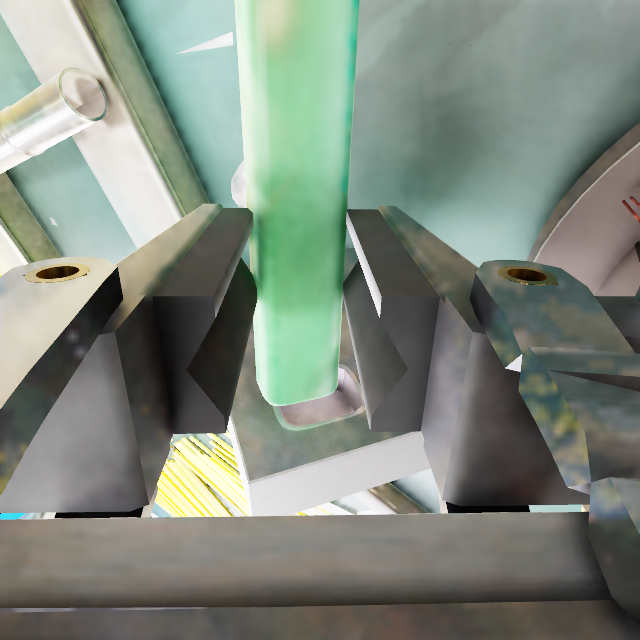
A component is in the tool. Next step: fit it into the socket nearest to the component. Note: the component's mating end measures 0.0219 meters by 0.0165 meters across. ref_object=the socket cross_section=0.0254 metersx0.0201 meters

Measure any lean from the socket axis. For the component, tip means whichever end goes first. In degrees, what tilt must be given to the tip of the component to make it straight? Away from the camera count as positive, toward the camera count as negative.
+10°
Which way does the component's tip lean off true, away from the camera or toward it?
Toward
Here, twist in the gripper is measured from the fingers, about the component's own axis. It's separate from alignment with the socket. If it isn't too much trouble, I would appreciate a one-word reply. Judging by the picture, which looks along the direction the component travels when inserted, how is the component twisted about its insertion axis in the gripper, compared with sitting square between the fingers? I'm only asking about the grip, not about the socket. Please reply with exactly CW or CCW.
CCW
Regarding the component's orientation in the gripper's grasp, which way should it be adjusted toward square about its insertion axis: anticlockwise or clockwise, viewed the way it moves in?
Clockwise
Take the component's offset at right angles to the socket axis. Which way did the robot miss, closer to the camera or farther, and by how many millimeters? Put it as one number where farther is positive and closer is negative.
-4.0 mm
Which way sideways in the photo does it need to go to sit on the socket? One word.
right
